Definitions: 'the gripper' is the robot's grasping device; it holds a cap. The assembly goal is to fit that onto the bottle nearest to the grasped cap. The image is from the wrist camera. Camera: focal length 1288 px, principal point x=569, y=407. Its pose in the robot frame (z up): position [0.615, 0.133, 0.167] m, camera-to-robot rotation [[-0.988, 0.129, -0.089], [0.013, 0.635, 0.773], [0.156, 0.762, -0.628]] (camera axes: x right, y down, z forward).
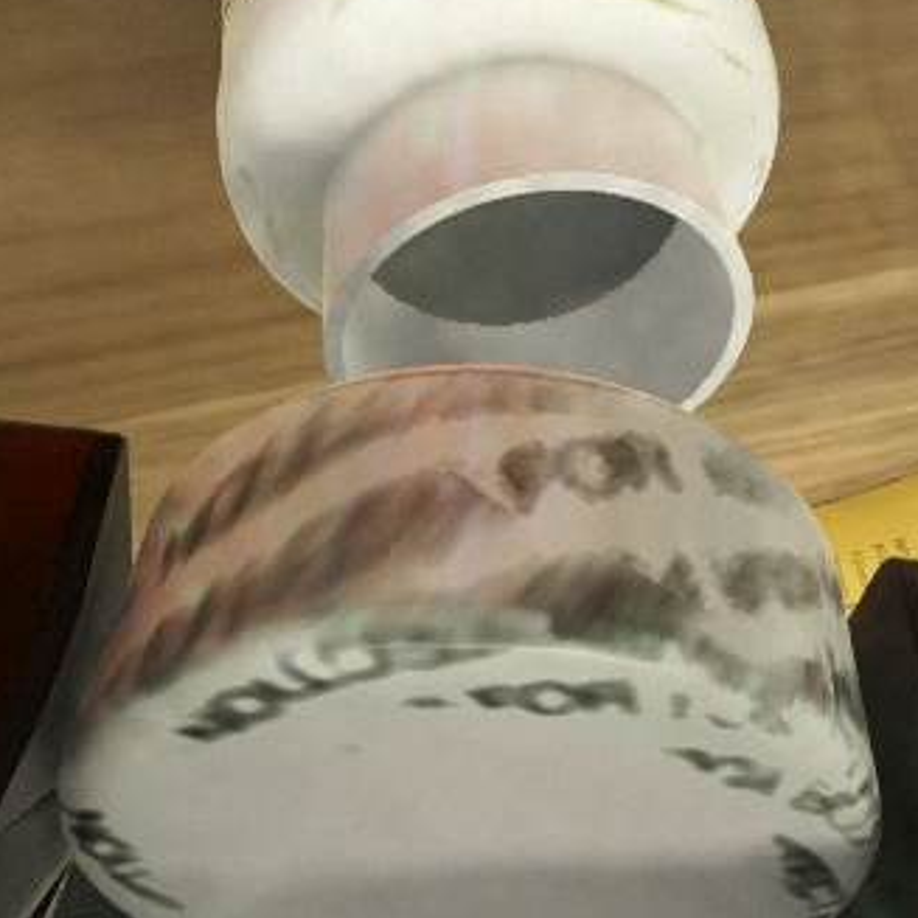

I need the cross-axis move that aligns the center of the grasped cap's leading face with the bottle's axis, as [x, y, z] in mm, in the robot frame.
[-5.8, 4.3, 0.0]
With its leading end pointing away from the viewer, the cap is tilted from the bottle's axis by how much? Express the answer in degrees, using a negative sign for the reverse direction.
6
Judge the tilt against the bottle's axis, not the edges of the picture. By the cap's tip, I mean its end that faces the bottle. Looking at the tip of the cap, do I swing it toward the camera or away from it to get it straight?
Toward
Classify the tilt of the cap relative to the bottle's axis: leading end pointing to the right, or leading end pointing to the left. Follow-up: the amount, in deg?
right, 9 deg
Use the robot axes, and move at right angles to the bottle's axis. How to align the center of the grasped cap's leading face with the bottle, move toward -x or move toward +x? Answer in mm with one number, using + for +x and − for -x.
-5.8
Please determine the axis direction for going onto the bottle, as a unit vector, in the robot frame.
[0.00, 0.00, -1.00]
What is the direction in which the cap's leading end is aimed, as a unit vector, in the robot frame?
[-0.17, 0.10, -0.98]
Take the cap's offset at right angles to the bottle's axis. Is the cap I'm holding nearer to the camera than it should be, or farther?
It's nearer than it should be.
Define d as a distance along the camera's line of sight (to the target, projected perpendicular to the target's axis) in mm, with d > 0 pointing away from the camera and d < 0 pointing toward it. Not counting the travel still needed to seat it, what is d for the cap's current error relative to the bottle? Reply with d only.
-4.7
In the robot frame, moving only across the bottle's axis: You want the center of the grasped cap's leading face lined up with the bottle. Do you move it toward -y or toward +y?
+y
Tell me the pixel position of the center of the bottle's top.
x=542, y=343
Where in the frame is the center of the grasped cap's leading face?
x=496, y=592
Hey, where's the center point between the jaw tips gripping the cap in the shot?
x=491, y=576
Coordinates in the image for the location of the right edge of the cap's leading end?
x=833, y=578
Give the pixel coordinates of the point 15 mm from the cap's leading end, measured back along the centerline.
x=479, y=836
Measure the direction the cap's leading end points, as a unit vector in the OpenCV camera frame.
[0.02, -0.71, 0.71]
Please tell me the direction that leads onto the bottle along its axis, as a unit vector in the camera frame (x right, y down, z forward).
[-0.16, -0.76, 0.63]
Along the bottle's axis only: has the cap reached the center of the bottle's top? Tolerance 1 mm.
no
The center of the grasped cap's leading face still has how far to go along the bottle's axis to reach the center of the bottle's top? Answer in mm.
22.6 mm
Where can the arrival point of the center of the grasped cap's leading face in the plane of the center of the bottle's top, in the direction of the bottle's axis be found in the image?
x=457, y=311
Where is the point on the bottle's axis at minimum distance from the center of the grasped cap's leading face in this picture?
x=595, y=615
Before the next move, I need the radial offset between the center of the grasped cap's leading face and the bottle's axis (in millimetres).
7.2 mm
